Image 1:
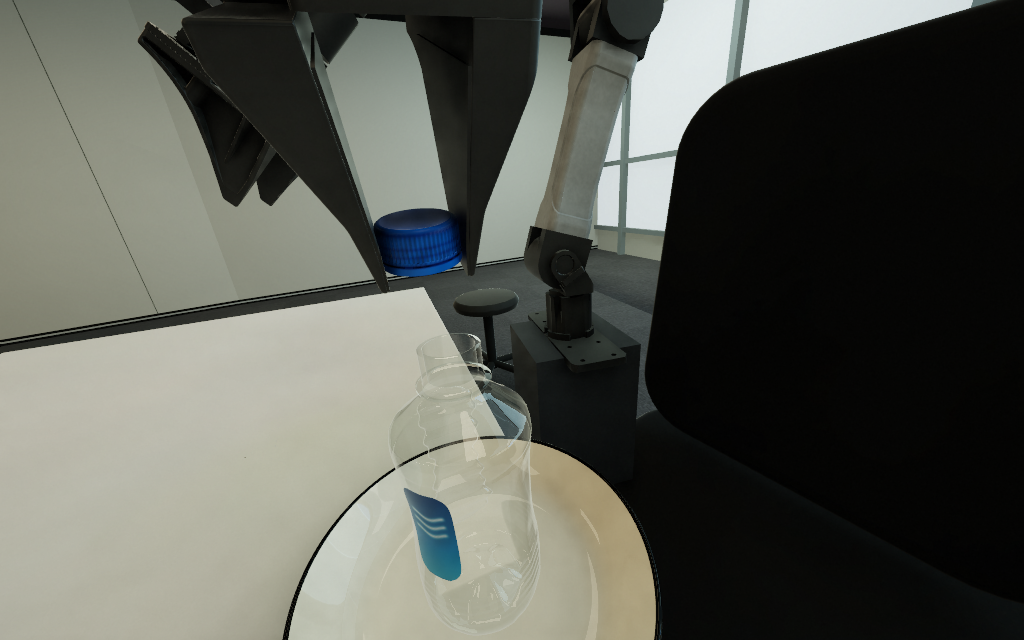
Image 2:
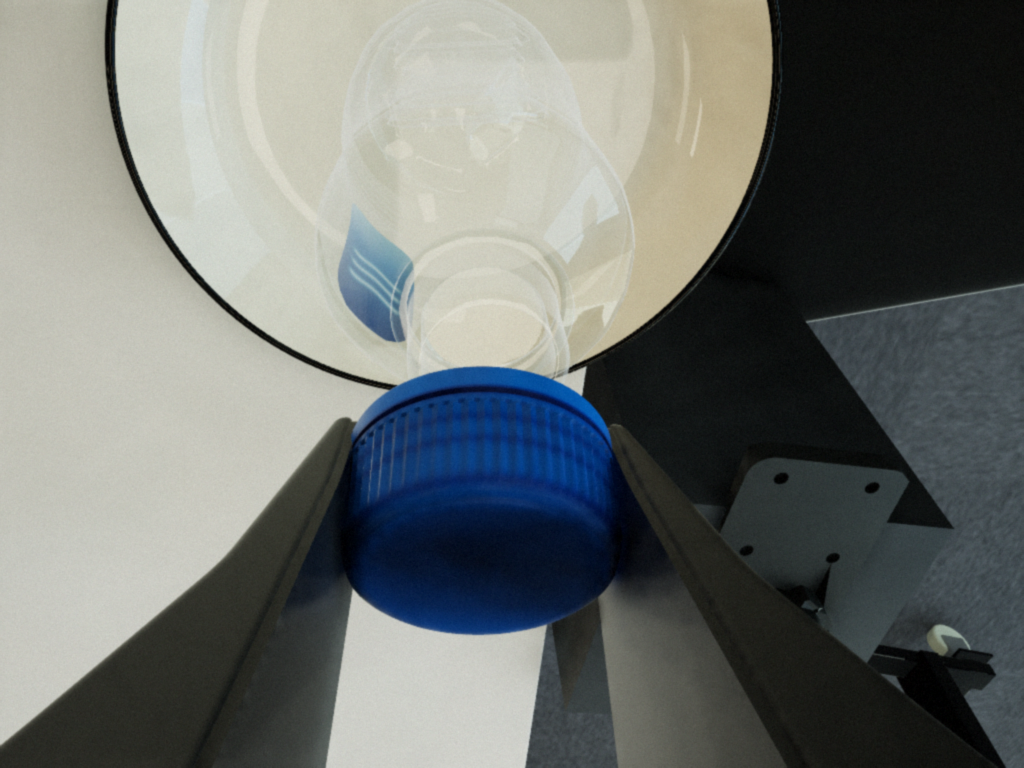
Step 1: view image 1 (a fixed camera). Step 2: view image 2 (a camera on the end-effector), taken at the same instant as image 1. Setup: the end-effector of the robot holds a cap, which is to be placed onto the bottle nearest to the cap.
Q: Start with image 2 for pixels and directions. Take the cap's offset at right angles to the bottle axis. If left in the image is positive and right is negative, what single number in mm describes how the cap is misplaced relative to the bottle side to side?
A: +2 mm

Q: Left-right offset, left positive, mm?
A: 2 mm

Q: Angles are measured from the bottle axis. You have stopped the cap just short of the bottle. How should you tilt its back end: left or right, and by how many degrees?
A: Right, 4°

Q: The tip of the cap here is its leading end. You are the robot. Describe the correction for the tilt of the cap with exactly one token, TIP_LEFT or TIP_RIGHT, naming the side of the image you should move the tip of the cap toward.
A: TIP_LEFT

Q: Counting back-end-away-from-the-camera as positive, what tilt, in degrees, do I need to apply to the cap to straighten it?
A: -12 degrees

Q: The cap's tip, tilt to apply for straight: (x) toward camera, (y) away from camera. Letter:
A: y

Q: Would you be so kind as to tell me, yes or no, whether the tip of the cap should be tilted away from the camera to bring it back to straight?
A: Yes

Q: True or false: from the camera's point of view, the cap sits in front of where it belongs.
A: True

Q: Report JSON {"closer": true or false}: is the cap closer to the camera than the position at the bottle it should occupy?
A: {"closer": true}
